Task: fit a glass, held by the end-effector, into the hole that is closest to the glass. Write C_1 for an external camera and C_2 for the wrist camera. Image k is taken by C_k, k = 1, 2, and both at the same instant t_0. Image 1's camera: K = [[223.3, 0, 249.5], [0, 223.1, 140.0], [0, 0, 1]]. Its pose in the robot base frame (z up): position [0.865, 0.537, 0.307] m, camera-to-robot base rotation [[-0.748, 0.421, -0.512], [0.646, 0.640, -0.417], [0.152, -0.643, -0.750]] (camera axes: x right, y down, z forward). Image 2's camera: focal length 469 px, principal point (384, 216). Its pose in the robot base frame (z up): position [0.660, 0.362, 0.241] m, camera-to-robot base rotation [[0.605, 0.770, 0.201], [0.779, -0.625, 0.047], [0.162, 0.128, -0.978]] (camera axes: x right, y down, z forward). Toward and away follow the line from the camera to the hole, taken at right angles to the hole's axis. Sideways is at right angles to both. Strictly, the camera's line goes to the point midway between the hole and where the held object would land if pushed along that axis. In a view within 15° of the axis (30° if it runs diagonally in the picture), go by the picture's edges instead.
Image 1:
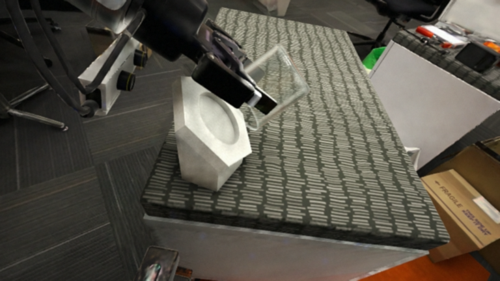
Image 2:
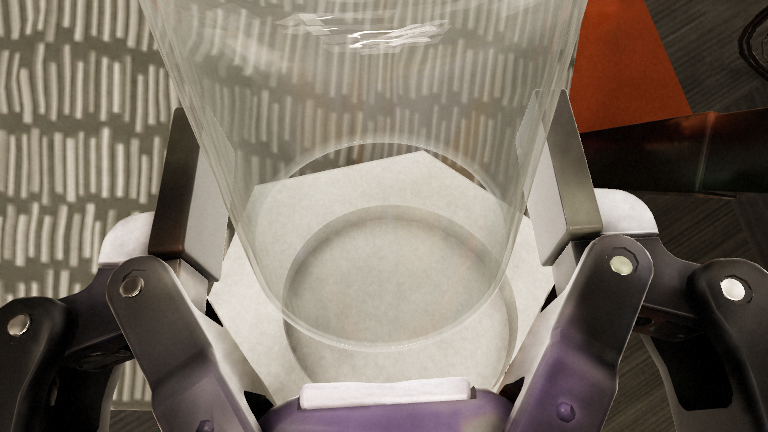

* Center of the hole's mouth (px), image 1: (220, 117)
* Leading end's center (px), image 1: (240, 106)
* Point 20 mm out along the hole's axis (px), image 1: (230, 111)
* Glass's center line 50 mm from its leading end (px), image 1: (269, 85)
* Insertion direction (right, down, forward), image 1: [-0.79, 0.43, 0.44]
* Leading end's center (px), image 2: (380, 229)
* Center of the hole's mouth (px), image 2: (402, 298)
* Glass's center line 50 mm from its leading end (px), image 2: (373, 102)
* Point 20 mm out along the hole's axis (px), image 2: (411, 271)
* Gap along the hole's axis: 30 mm
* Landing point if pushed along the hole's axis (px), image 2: (371, 275)
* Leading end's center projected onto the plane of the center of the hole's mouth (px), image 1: (225, 116)
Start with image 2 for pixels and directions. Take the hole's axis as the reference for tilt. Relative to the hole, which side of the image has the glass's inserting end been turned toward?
Right
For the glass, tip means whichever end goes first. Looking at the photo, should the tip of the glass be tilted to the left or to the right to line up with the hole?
To the left.
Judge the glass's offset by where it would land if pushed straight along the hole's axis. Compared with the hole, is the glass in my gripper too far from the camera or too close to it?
It's too far from the camera.
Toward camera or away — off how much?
6 mm away from the camera.
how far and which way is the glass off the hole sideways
13 mm left
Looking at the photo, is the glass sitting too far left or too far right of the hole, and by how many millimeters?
Too far left, 13 mm
